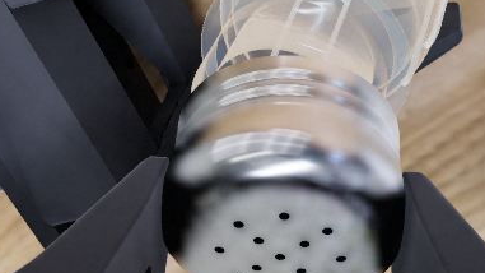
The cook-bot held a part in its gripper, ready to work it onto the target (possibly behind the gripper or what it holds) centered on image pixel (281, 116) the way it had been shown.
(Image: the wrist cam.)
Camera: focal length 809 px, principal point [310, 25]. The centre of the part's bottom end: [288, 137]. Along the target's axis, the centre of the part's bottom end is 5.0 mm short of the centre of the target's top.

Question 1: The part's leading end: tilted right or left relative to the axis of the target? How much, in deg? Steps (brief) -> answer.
Leading end at [288, 137]
20 mm back along its center line: [281, 249]
If it were straight, that would be at [251, 231]
The difference has a component of 34.7 px right
At about 7.6 px/mm, that's 34.7 / 7.6 = 4.6 mm
Its back end leans asin(4.6 / 20) = 13° that way, so its leading end points left
So: 13° left

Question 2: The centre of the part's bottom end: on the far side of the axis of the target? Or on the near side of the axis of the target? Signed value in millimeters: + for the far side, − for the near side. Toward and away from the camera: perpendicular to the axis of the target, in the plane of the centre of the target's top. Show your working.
Leading end at [288, 137], target at [281, 116]
Gap along the axis ≈ 5.0 mm
Pushed straight on, it lands at [296, 118]
Its miss has a component of 4.5 px to the near side
Scale that way ≈ 4.94 px/mm
Offset = 4.5 / 4.94 = 0.9 mm
So: -0.9

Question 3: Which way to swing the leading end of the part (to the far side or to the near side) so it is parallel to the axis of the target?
far side

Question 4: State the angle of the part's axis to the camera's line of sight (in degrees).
47

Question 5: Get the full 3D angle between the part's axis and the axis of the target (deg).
14
